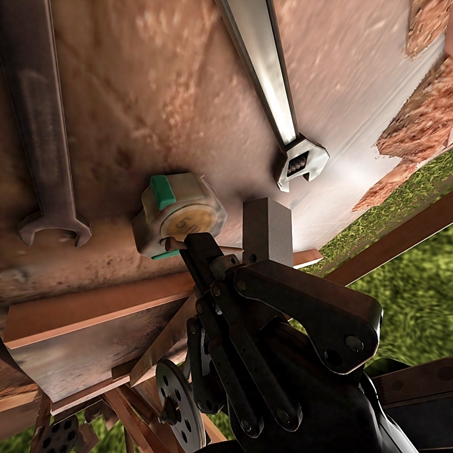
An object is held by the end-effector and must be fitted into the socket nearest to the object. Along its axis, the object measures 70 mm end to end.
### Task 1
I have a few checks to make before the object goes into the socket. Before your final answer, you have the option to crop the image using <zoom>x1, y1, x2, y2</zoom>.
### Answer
<zoom>180, 210, 280, 310</zoom>
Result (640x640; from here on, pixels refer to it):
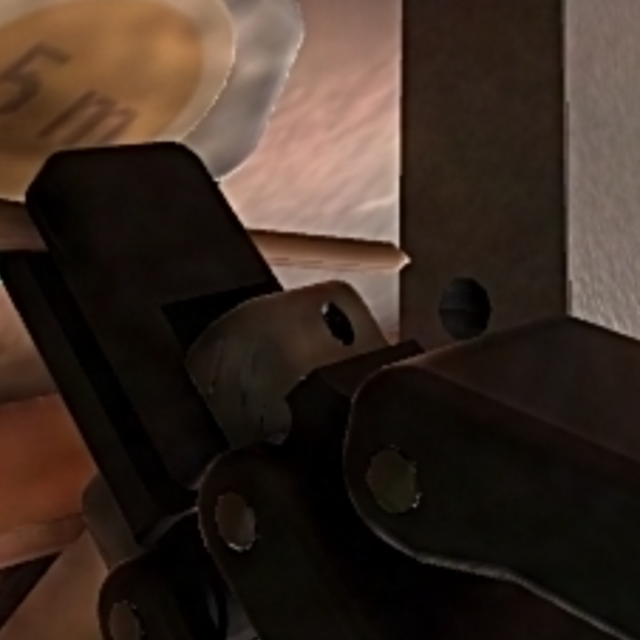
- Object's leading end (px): [410, 260]
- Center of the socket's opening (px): [464, 309]
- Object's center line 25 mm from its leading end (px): [268, 247]
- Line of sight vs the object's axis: 46 degrees
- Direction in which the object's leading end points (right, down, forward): [0.77, 0.14, 0.62]
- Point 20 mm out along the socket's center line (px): [387, 305]
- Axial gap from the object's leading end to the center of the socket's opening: 19.1 mm
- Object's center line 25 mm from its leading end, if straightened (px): [295, 248]

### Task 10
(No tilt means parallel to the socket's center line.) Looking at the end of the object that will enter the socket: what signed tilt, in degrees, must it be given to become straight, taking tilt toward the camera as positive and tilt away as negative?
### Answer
-11°

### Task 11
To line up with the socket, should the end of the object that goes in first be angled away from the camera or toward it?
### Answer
away

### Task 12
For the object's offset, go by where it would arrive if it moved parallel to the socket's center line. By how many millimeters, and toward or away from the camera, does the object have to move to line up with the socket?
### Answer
2.8 mm away from the camera.
